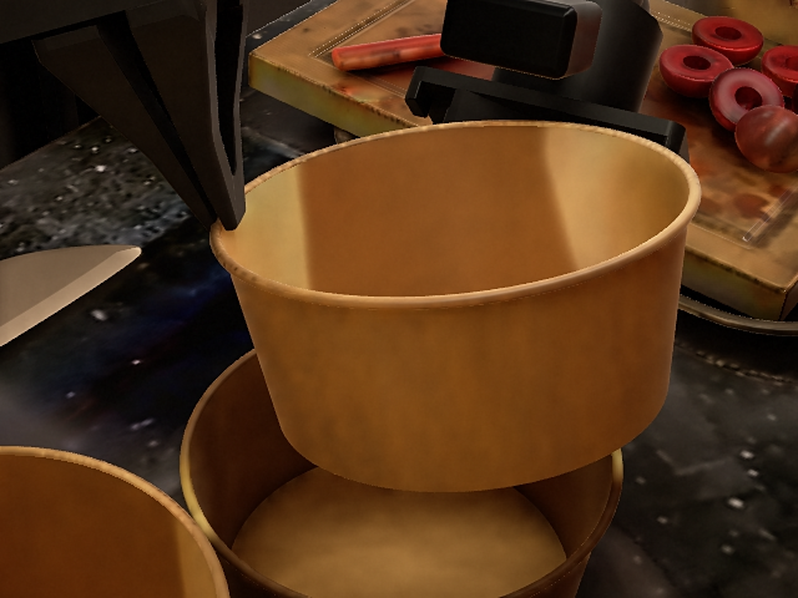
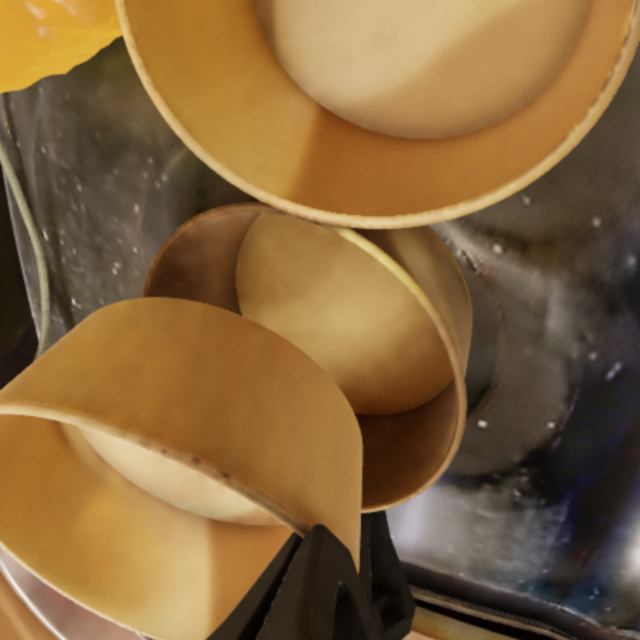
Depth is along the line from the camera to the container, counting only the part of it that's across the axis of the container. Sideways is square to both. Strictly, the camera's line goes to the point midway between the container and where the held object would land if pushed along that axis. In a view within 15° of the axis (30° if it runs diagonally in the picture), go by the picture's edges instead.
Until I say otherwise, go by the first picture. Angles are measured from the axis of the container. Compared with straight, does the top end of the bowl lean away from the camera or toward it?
away
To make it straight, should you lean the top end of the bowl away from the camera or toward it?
toward
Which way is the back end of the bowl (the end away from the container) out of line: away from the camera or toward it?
Away from the camera
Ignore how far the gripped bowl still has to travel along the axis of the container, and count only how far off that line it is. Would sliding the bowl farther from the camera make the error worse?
No
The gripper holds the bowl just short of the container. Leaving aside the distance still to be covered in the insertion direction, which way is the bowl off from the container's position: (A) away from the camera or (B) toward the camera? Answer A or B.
B
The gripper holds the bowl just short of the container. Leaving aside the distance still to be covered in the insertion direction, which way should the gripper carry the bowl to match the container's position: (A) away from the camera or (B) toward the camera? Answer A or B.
A
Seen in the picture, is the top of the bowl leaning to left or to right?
left
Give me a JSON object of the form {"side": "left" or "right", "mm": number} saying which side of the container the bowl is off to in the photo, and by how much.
{"side": "right", "mm": 20.9}
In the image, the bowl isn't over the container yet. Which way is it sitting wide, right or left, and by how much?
Right, 20.9 mm
